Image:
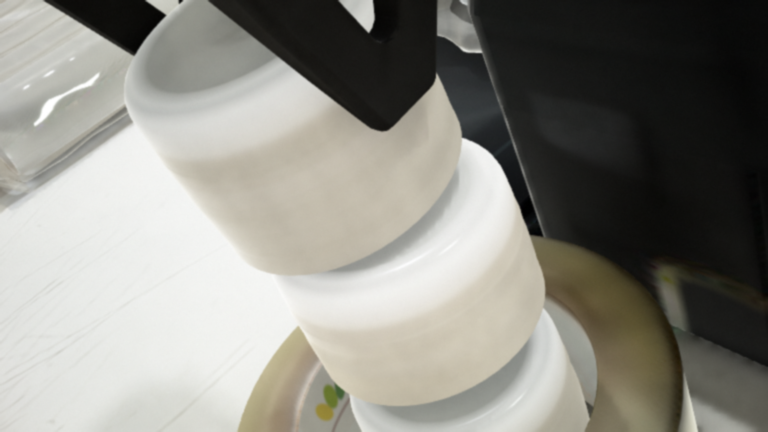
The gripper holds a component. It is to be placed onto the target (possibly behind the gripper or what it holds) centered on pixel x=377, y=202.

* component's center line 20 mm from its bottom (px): [294, 100]
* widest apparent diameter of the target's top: 244 px
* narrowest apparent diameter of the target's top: 133 px
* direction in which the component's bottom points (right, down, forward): [0.39, 0.66, 0.64]
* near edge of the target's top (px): [412, 270]
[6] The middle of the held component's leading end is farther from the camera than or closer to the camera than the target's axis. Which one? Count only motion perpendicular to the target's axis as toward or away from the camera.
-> farther
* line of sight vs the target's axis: 57°
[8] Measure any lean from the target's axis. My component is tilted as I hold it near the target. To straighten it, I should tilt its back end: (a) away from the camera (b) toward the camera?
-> a
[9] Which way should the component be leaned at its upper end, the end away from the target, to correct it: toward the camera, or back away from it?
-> Back away from it
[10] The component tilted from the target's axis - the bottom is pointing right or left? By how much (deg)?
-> 4° right
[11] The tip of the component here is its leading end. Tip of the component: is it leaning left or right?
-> Right.
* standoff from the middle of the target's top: 6.2 mm
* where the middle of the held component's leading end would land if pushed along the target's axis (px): [351, 196]
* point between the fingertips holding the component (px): [302, 88]
